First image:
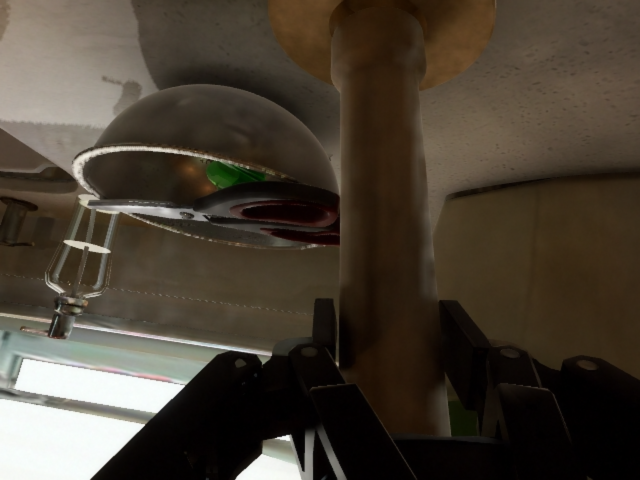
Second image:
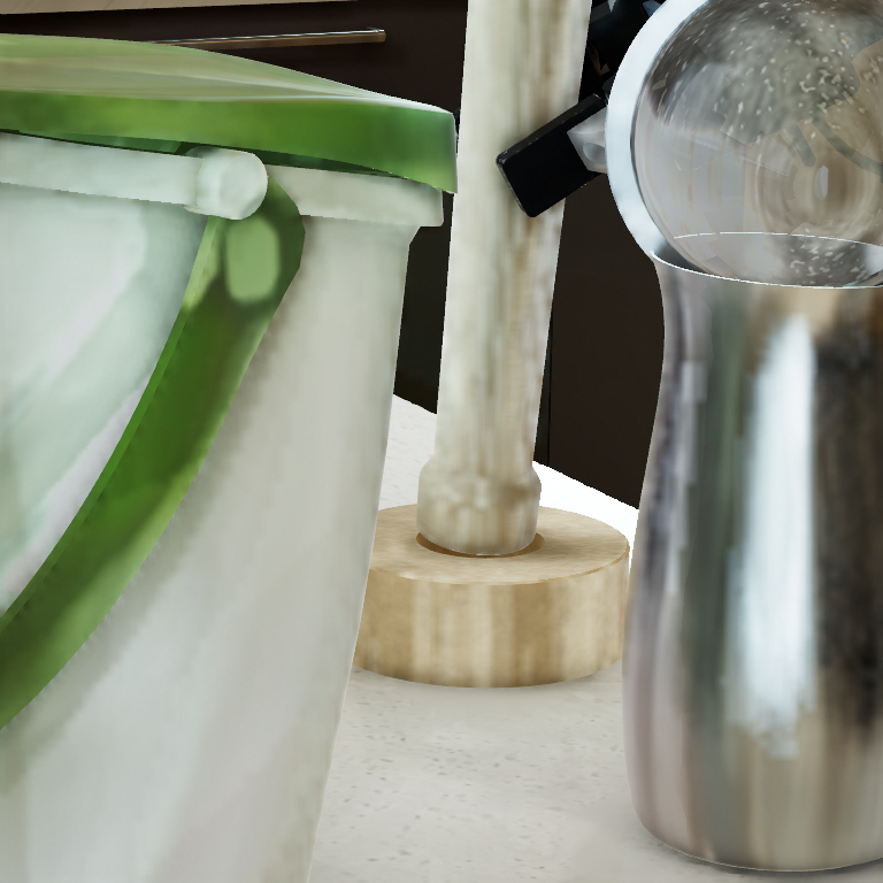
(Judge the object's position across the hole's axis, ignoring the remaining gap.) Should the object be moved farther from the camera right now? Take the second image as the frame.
Yes
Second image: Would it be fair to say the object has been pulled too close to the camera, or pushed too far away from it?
pulled
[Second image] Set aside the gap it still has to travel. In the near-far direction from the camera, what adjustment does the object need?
Move it farther from the camera.
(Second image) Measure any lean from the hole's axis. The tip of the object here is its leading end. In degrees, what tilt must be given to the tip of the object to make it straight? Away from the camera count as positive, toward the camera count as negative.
-7°
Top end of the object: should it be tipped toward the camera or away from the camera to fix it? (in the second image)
away
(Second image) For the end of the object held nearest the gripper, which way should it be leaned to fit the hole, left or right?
left
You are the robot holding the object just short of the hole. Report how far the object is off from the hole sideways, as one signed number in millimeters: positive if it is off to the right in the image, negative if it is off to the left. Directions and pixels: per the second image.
-1.8 mm
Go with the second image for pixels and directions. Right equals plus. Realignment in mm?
1.8 mm
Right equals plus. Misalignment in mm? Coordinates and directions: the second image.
-1.8 mm
